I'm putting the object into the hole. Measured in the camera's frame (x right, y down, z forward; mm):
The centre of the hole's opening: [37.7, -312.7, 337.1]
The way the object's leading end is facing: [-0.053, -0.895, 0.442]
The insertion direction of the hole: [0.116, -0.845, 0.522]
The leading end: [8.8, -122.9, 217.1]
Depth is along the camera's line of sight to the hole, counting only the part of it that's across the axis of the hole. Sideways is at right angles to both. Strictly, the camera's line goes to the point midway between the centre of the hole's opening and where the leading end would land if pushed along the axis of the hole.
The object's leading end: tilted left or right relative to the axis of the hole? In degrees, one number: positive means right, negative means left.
-10

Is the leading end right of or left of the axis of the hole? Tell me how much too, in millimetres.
Left, 2.9 mm

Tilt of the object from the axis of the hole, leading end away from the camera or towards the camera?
Towards

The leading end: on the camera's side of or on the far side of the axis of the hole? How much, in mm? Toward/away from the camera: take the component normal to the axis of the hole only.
Camera's side, 2.0 mm
